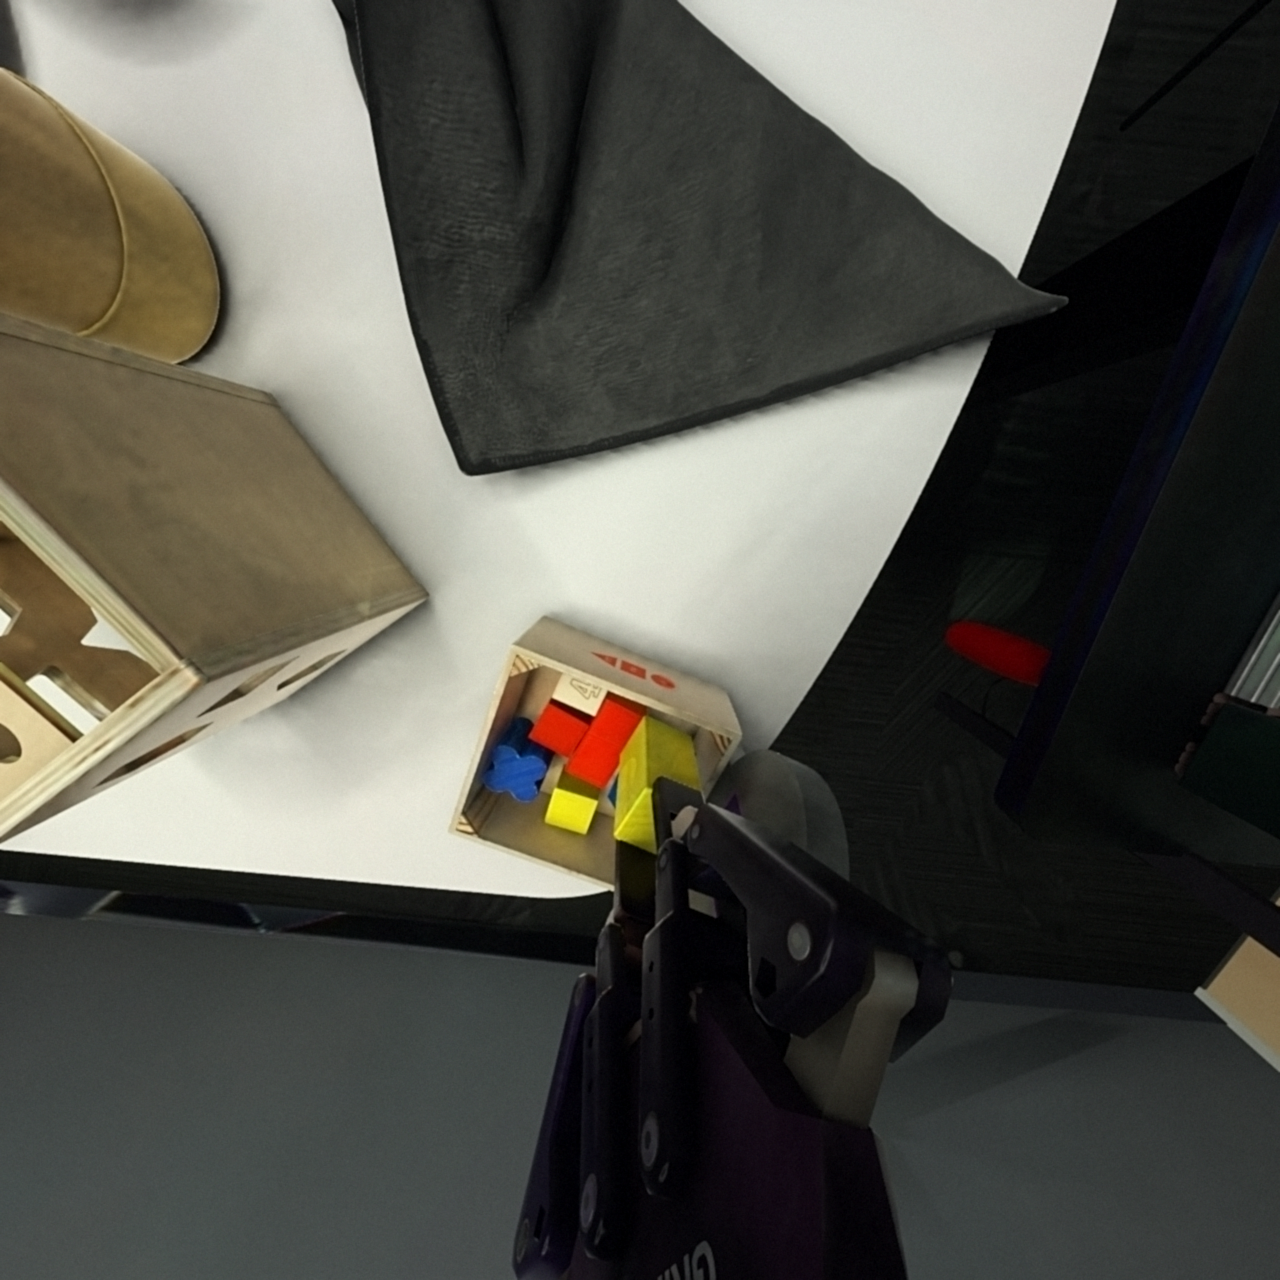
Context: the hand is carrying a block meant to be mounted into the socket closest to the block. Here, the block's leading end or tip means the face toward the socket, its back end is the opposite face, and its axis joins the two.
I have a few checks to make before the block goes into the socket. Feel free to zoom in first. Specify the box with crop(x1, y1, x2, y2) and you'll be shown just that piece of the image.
crop(470, 690, 870, 1090)
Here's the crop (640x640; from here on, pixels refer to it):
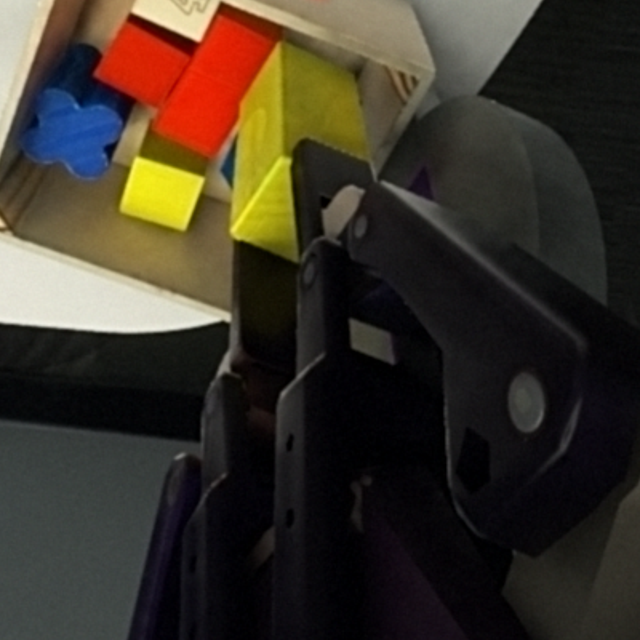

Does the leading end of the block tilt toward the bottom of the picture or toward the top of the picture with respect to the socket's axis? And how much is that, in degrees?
down, 1 degree

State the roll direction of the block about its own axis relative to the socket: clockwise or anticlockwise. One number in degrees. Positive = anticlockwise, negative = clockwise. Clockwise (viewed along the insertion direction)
0

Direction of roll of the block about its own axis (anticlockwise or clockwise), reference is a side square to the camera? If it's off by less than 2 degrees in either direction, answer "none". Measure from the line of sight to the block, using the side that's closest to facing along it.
clockwise

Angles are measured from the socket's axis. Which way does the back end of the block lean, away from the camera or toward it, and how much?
Toward the camera, 4 degrees.

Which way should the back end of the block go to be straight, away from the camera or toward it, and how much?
Away from the camera, 4 degrees.

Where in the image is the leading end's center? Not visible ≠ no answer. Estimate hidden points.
(341, 164)

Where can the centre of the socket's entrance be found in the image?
(414, 276)

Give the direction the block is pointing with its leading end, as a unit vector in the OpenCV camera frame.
[0.88, 0.45, 0.16]

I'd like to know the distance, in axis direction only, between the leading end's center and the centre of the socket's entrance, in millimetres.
32.7 mm

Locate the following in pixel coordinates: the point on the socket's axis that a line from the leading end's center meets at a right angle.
(316, 235)

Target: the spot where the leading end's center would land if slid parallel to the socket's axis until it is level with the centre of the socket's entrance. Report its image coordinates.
(436, 204)

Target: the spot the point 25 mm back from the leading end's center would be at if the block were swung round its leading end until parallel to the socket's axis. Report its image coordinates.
(266, 132)
